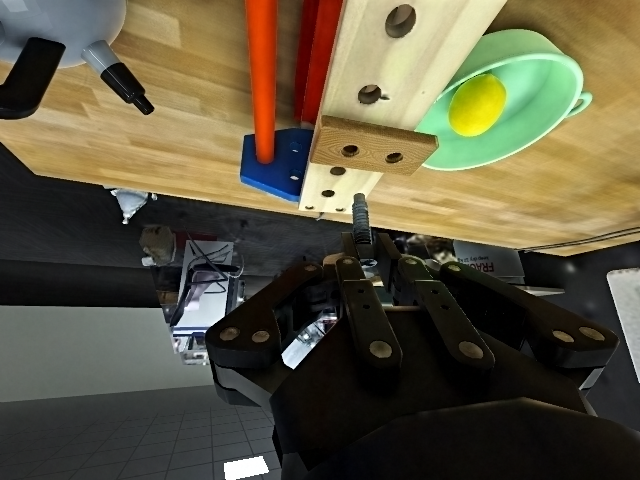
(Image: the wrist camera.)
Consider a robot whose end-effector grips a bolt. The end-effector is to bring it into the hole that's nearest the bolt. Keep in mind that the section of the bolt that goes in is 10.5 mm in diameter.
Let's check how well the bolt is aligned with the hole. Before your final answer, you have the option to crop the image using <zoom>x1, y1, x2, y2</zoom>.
<zoom>280, 120, 420, 260</zoom>
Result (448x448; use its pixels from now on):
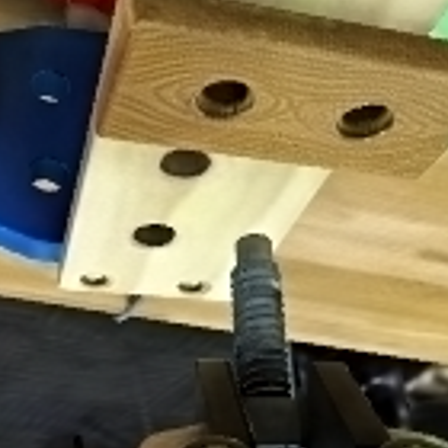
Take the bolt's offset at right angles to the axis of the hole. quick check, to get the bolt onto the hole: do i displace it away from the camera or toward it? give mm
toward the camera, 8.4 mm
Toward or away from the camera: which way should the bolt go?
Toward the camera
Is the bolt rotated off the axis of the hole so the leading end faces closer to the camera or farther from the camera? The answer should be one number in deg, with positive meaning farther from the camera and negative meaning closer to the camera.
5
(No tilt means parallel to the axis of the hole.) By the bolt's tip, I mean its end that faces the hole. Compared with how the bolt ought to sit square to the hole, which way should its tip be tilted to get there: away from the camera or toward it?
Toward it
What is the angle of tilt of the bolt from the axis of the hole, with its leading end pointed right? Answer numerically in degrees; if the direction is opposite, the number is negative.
0
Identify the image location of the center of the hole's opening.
(224, 101)
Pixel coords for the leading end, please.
(253, 243)
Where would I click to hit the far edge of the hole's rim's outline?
(226, 119)
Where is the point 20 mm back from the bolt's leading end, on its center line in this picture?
(258, 319)
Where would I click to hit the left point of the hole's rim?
(196, 104)
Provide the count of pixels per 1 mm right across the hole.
4.3
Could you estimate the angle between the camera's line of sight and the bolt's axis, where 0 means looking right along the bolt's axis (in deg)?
56
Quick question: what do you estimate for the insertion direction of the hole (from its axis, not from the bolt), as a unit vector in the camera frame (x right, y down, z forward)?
[-0.02, -0.94, 0.34]
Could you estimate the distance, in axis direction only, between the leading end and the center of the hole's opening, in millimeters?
33.1
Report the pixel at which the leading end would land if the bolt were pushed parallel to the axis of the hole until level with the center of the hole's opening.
(243, 121)
